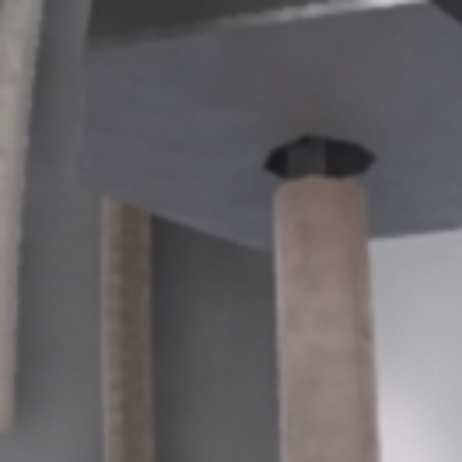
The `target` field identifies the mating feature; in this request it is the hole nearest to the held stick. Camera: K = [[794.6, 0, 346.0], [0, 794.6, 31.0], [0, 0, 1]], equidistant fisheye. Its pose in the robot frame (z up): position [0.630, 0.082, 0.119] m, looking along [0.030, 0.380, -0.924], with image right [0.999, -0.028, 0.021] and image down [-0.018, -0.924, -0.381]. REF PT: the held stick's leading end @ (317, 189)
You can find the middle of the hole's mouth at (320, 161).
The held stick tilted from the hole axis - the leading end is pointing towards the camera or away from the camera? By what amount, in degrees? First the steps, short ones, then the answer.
If it were straight, the held stick would be seen about 66° from end-on
It's seen about 72° from end-on
Its rear end leans 72 - 66 = 6° away from the camera, so its leading end points towards the camera
Final answer: Towards, 6 degrees

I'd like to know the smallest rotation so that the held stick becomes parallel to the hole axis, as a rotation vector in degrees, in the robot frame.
[-6, 0, -1]

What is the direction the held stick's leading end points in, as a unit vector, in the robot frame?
[-0.01, 0.99, -0.12]

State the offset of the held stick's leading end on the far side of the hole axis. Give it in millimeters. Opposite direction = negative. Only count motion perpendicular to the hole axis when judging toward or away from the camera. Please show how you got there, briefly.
Leading end at (317, 189), hole at (320, 161)
Gap along the axis ≈ 2.2 mm
Pushed straight in, it lands at (317, 164)
Its miss has a component of 3.1 px away from the camera
Scale that way ≈ 5.56 px/mm
Offset = 3.1 / 5.56 = 0.6 mm
Final answer: +0.6
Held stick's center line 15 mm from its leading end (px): (324, 381)
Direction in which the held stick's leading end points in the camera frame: [-0.04, -0.87, 0.49]
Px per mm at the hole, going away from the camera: 5.6
